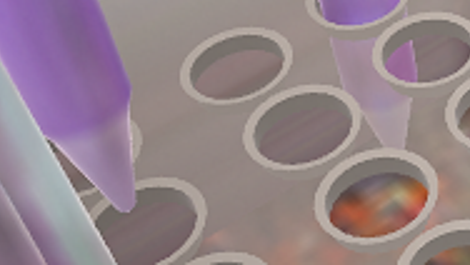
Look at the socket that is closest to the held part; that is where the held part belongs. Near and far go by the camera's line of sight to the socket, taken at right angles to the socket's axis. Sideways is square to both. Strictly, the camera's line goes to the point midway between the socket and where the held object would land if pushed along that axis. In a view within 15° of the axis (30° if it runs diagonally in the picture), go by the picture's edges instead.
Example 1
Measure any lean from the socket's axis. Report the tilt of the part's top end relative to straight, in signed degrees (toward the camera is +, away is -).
-6°
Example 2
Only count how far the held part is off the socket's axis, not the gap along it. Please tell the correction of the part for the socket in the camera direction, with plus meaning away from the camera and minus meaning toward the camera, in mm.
-2 mm
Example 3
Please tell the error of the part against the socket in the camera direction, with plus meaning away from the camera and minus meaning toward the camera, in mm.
+2 mm
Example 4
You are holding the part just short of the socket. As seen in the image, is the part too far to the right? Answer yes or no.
No
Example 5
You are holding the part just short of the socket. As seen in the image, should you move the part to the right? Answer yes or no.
Yes
